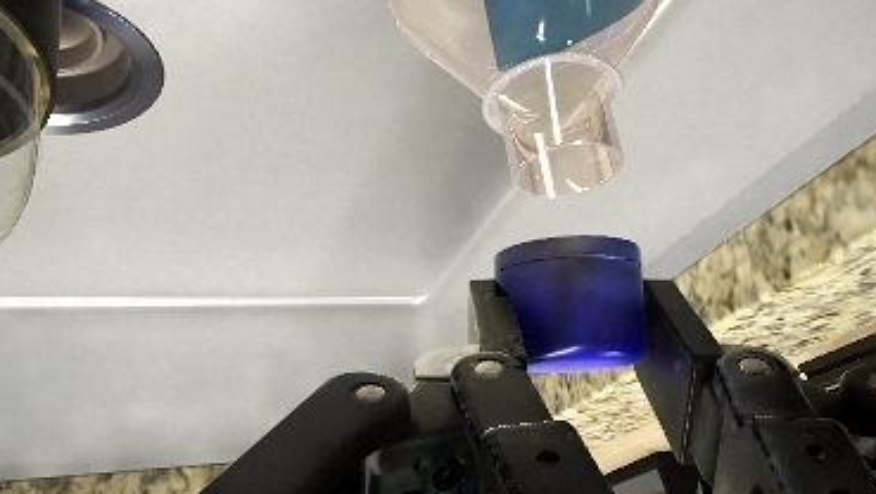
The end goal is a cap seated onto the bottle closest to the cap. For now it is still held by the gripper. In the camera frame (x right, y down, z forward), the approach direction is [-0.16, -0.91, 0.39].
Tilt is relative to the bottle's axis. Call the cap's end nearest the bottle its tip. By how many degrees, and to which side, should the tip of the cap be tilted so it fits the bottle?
8° to the left
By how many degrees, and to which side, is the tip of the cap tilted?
8° to the right
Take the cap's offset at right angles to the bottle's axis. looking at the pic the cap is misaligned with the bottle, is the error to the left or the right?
to the left
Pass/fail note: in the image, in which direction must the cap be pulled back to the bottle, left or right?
Right
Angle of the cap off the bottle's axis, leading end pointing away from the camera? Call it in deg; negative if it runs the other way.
-8
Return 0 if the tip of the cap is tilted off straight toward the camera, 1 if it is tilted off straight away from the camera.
0
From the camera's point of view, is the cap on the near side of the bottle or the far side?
The near side.
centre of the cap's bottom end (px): [566, 254]
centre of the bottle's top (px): [568, 171]
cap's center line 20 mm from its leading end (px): [573, 349]
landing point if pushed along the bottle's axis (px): [548, 170]
